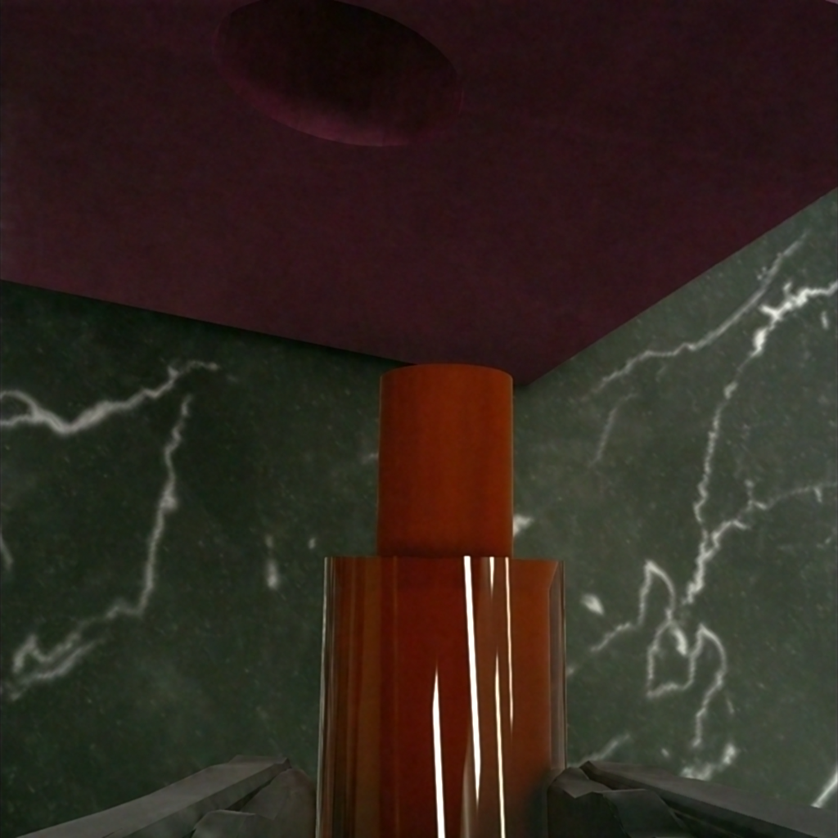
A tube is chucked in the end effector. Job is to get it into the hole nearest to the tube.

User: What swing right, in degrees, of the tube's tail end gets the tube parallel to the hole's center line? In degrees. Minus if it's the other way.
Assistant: -8

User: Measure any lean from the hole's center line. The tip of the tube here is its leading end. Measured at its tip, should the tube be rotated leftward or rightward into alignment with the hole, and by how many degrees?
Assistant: Rightward, 8°

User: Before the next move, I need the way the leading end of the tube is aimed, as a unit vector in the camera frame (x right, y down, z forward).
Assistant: [0.02, -0.98, 0.18]

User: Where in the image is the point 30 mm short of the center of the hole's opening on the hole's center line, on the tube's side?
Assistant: (262, 468)

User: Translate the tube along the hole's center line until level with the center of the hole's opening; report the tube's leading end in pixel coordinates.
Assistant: (493, 86)

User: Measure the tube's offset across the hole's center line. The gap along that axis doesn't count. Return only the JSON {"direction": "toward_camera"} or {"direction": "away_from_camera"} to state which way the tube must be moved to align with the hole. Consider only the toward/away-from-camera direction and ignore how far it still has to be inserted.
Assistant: {"direction": "away_from_camera"}

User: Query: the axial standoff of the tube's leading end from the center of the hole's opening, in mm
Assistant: 22 mm

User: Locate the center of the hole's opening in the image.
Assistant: (338, 81)

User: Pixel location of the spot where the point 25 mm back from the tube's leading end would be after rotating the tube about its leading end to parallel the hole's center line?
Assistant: (384, 760)

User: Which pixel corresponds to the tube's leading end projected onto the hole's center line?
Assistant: (283, 361)
